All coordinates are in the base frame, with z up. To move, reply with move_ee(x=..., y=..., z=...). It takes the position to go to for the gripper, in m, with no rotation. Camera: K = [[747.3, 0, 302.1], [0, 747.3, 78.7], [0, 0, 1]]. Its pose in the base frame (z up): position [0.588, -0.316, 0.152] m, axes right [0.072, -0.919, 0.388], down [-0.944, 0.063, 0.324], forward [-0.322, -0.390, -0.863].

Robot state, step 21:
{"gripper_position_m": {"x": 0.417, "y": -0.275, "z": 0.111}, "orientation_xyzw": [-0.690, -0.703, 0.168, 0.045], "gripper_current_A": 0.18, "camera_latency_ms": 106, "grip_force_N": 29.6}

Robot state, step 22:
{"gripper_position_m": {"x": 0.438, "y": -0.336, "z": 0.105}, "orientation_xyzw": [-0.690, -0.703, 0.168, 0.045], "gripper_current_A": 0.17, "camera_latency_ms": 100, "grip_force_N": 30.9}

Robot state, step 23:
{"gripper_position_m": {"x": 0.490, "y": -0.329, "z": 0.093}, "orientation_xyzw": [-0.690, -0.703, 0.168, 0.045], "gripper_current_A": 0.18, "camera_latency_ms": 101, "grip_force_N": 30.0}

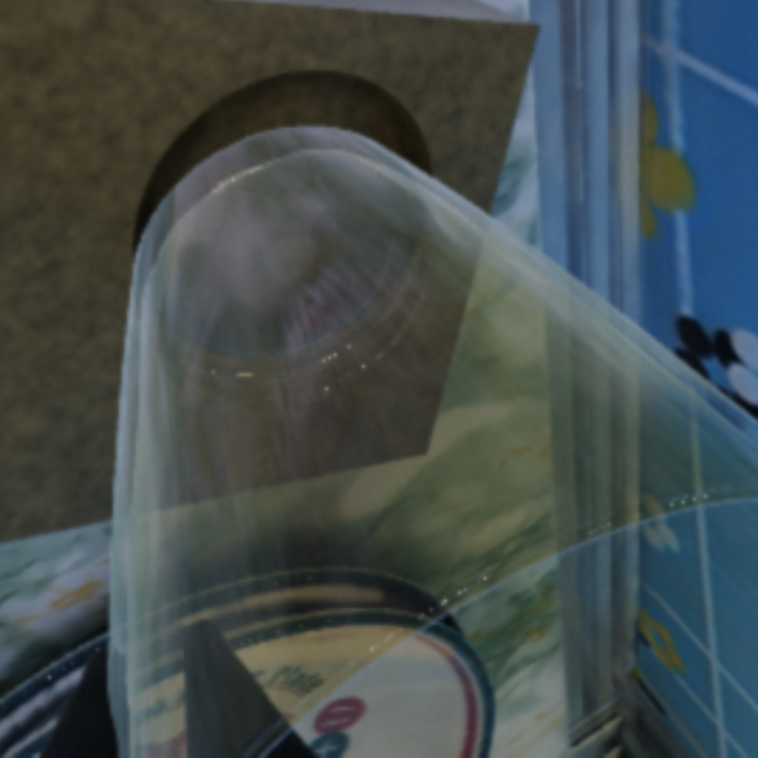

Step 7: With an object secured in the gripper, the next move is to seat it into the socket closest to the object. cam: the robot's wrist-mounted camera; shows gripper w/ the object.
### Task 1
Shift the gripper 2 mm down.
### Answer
move_ee(x=0.490, y=-0.329, z=0.091)
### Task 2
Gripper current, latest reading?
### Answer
0.18 A
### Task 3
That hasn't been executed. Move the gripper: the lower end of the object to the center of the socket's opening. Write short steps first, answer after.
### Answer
Now at {"x": 0.490, "y": -0.329, "z": 0.093}
Move by {"x": 0.005, "y": -0.003, "z": -0.004}
x: 0.490 + 0.005 = 0.495
y: -0.329 - 0.003 = -0.332
z: 0.093 - 0.004 = 0.089
Answer: move_ee(x=0.495, y=-0.332, z=0.089)
